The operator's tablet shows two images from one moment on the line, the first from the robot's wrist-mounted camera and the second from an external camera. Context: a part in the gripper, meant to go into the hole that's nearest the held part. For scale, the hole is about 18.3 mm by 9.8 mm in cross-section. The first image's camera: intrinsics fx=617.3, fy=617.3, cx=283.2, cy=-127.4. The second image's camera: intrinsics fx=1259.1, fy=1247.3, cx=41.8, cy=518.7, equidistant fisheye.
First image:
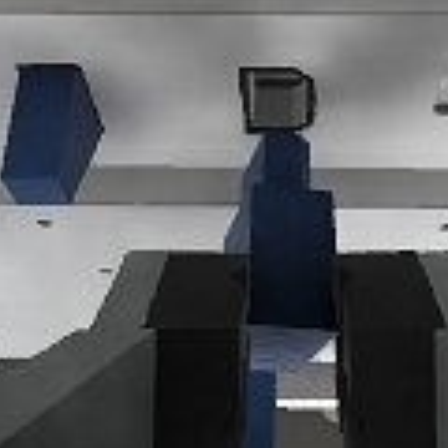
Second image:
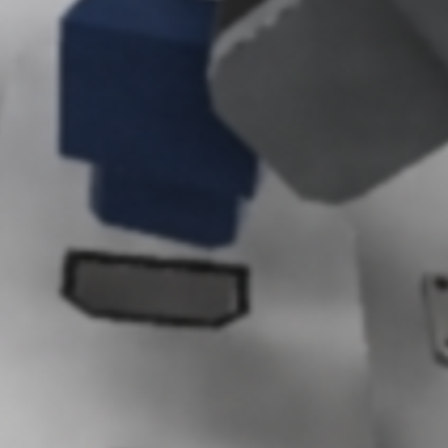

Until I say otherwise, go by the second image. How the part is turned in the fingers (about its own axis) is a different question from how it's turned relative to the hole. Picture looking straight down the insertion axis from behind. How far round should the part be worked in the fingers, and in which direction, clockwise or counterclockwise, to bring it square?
14° counterclockwise

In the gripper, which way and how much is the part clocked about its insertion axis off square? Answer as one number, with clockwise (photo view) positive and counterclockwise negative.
14°

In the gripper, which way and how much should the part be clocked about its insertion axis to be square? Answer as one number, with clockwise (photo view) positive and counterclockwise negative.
-14°

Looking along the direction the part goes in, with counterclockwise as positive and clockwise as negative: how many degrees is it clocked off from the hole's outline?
-15°
